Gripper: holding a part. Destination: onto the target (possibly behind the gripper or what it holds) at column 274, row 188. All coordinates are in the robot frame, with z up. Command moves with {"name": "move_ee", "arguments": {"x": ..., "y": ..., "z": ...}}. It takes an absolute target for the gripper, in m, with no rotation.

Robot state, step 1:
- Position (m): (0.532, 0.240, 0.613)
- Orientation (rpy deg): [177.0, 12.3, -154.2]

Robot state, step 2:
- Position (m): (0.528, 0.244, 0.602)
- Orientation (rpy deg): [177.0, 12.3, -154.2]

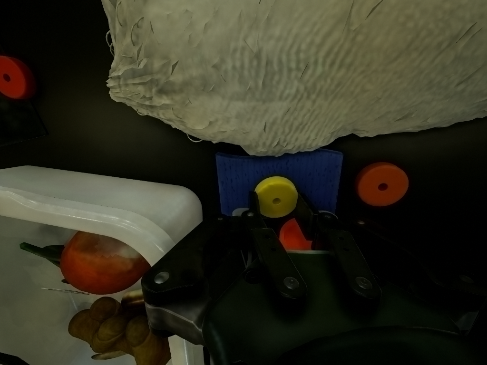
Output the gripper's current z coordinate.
0.602 m

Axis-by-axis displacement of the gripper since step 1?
(-0.004, 0.004, -0.011)

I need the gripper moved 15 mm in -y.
{"name": "move_ee", "arguments": {"x": 0.528, "y": 0.229, "z": 0.602}}
